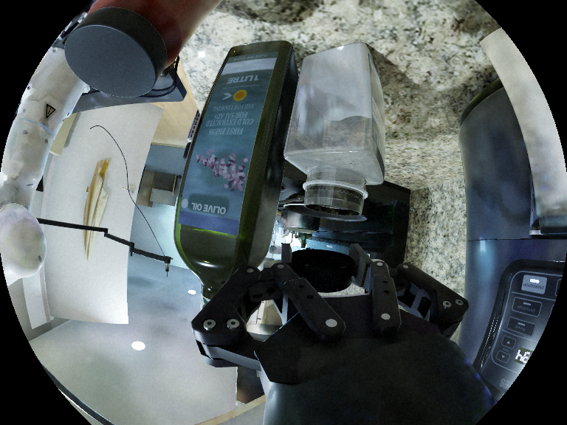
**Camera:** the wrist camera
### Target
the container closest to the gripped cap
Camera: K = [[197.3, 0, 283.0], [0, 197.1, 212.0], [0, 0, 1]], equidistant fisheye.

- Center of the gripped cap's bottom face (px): [322, 257]
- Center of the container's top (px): [332, 210]
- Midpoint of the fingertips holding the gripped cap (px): [319, 252]
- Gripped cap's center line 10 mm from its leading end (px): [320, 268]
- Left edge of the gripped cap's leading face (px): [289, 253]
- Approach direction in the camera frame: [0.16, -0.98, 0.10]
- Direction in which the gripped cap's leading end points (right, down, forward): [0.07, -1.00, -0.07]
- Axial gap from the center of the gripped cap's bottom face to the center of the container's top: 39.0 mm
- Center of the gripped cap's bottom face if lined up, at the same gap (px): [325, 257]
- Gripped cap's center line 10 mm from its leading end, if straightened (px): [319, 269]
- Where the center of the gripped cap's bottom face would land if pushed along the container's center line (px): [329, 210]

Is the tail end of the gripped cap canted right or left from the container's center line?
Right

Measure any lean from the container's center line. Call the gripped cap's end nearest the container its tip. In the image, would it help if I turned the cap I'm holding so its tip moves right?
Yes

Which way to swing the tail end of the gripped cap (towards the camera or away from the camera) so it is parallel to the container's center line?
Towards

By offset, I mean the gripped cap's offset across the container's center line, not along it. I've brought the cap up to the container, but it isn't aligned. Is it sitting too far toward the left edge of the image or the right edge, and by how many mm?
The left edge, 2.7 mm
